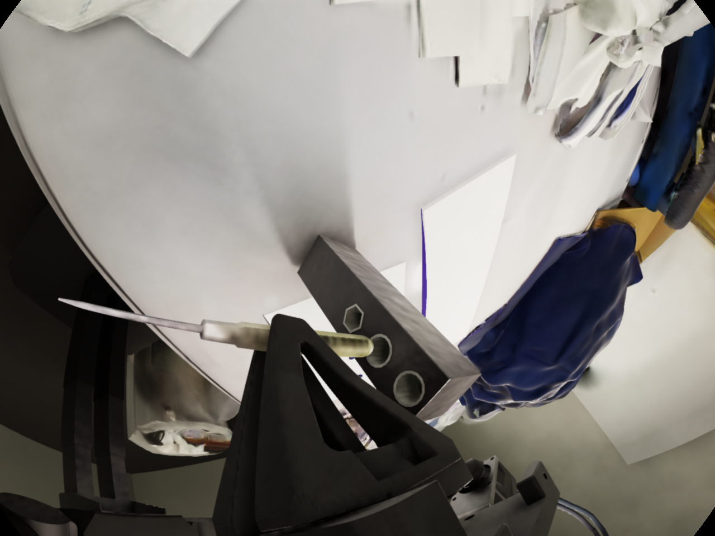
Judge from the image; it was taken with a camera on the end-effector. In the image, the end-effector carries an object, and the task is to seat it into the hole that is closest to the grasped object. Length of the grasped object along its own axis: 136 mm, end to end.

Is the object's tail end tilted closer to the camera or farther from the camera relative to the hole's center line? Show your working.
Leading end at (368, 346)
50 mm back along its center line: (288, 340)
If it were straight, that would be at (285, 339)
The difference has a component of 3.3 px closer to the camera
At about 1.3 px/mm, that's 3.3 / 1.3 = 2.5 mm
Its tail end leans asin(2.5 / 50) = 3° that way, so its leading end points farther from the camera
Answer: closer
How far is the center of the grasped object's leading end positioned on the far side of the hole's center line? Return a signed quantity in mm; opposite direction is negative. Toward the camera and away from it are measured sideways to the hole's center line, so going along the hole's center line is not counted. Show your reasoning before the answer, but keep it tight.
Leading end at (368, 346), hole at (378, 350)
Gap along the axis ≈ 5.7 mm
Pushed straight in, it lands at (375, 347)
Its miss has a component of 2.9 px farther from the camera
Scale that way ≈ 1.43 px/mm
Offset = 2.9 / 1.43 = 2.0 mm
Answer: 2.0
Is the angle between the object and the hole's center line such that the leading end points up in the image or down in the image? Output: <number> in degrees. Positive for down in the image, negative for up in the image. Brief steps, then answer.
Leading end at (368, 346)
50 mm back along its center line: (288, 340)
If it were straight, that would be at (285, 339)
The difference has a component of 1.0 px down in the image
At about 2.45 px/mm, that's 1.0 / 2.45 = 0.4 mm
Its tail end leans asin(0.4 / 50) = 0° that way
Answer: 0
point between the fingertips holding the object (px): (281, 326)
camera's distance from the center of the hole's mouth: 15.8 cm
